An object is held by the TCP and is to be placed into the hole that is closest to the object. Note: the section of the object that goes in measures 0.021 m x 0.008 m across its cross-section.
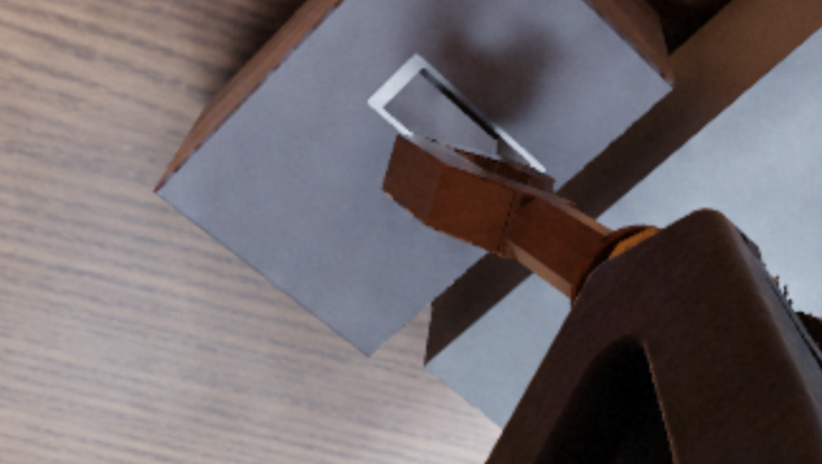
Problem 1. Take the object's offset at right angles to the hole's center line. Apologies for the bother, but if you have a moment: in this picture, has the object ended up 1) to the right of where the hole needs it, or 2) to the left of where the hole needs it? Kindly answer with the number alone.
2
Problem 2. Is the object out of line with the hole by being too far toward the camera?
No
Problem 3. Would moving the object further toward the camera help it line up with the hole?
Yes
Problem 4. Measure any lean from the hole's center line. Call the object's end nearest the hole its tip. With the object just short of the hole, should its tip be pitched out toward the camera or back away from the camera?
Out toward the camera
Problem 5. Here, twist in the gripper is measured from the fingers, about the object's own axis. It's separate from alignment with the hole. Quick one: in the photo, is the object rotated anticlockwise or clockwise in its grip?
It's rotated anticlockwise in its grip.
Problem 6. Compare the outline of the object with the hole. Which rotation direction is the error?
Counterclockwise
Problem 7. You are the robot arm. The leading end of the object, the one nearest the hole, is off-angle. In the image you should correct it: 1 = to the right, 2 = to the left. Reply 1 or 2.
1
